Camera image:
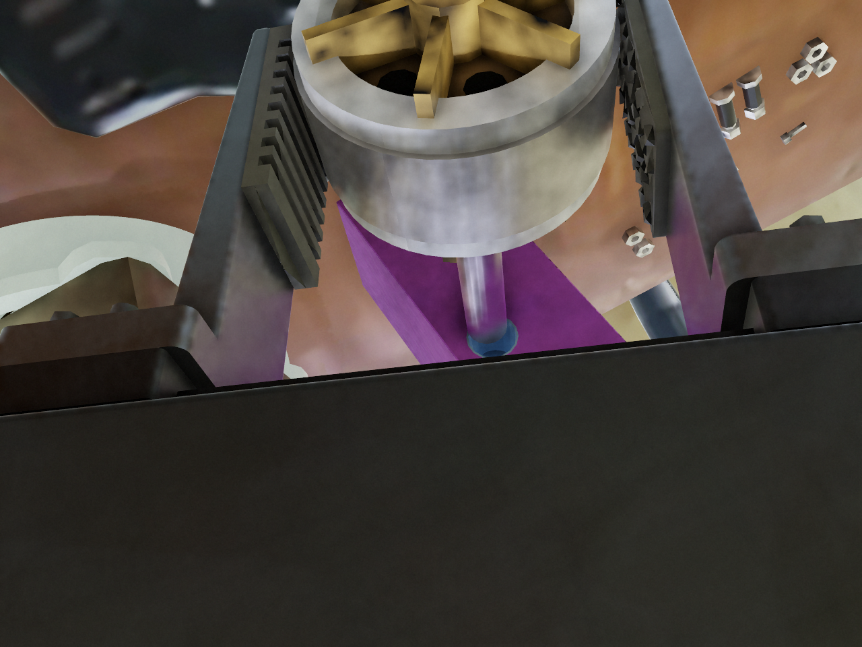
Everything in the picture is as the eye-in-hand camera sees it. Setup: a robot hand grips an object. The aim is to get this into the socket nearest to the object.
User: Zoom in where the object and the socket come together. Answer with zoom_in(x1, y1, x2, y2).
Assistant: zoom_in(410, 250, 550, 390)
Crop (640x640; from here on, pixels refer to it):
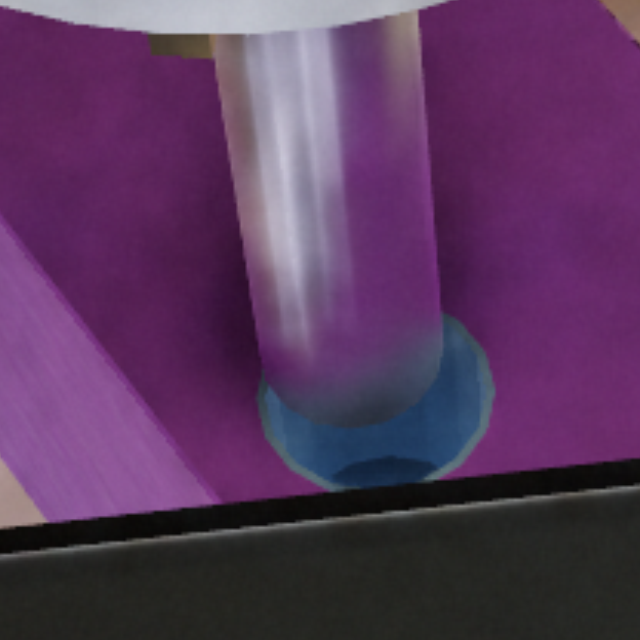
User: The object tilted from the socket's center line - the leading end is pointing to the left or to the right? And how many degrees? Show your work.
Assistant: Leading end at (351, 349)
30 mm back along its center line: (313, 19)
If it were straight, that would be at (314, 15)
The difference has a component of 1.6 px to the left
At about 20.95 px/mm, that's 1.6 / 20.95 = 0.1 mm
Its back end leans asin(0.1 / 30) = 0° that way
=> 0°
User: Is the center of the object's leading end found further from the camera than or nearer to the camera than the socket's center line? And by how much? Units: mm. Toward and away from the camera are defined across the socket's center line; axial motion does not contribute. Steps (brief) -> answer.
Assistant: Leading end at (351, 349), socket at (375, 394)
Gap along the axis ≈ 0.4 mm
Pushed straight in, it lands at (352, 353)
Its miss has a component of 42.8 px further from the camera
Scale that way ≈ 15.62 px/mm
Offset = 42.8 / 15.62 = 2.7 mm
=> Further, 2.7 mm
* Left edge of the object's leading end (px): (260, 359)
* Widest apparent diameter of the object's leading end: 182 px
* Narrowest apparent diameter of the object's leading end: 153 px
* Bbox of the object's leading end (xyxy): [262, 274, 441, 427]
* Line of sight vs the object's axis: 32°
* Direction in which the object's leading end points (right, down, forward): [0.12, 0.53, 0.84]
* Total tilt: 0°
